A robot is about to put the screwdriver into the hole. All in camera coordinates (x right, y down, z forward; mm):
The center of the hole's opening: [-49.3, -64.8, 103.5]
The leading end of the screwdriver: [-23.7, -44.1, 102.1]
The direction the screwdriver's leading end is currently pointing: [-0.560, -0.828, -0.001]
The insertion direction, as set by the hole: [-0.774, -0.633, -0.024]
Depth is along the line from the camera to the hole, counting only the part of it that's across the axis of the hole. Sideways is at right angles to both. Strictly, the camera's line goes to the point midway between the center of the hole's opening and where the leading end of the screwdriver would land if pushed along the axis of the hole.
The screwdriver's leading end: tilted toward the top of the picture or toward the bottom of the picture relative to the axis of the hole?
Up
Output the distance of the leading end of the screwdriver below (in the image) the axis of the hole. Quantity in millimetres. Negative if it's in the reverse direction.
-0.5
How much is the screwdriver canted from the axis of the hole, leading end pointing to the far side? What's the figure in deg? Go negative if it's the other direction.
4
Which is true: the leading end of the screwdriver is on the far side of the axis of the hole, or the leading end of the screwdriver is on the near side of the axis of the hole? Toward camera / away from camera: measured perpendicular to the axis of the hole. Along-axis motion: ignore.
Near side
